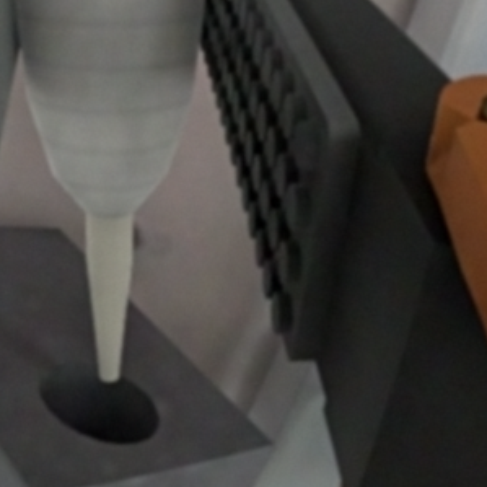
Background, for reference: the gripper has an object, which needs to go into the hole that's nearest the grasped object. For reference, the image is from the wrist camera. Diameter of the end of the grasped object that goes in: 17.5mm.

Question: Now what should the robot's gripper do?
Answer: Swing the object's rear end 19° right and 5° to the far side, pivoting on its leading end. Then slide it straight in.

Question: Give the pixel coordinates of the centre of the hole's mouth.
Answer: x=99, y=401

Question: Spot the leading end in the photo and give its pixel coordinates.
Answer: x=109, y=376

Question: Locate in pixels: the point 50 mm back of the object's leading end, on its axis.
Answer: x=110, y=53

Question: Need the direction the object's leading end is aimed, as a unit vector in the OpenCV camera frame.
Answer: [0.00, 0.93, 0.36]

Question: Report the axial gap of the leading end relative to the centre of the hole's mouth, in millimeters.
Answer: 4.4 mm

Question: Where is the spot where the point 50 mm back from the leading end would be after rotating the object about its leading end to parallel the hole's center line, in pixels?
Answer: x=236, y=75

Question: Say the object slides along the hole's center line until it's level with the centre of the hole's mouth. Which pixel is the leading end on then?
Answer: x=99, y=398

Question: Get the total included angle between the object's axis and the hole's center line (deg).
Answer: 20°
